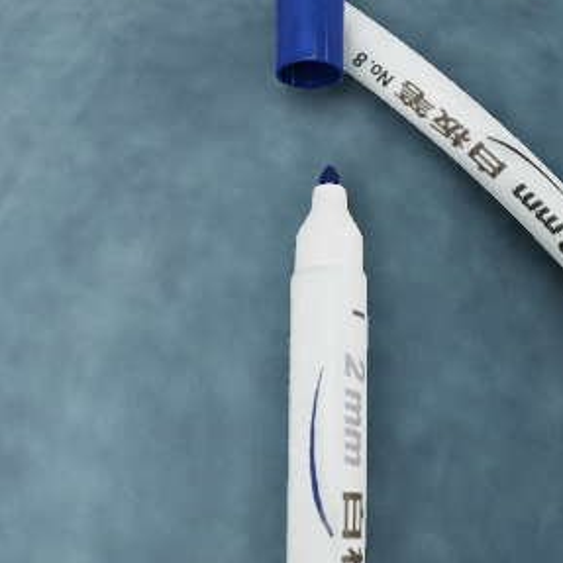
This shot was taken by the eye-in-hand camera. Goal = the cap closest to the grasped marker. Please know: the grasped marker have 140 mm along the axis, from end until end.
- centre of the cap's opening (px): (309, 74)
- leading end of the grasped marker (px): (329, 167)
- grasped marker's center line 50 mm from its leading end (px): (328, 395)
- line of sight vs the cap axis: 61°
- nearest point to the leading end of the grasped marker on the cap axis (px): (308, 170)
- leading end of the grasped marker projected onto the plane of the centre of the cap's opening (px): (329, 70)
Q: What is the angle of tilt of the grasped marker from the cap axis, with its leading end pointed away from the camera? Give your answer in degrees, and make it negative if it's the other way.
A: 10
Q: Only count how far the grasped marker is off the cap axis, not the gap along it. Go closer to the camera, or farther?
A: Farther.
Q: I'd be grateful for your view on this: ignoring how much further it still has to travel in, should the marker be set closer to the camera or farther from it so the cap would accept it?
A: farther
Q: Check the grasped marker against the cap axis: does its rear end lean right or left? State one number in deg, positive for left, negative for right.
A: 0
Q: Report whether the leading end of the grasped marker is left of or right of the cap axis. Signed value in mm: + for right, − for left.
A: 4
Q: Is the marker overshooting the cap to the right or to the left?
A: right
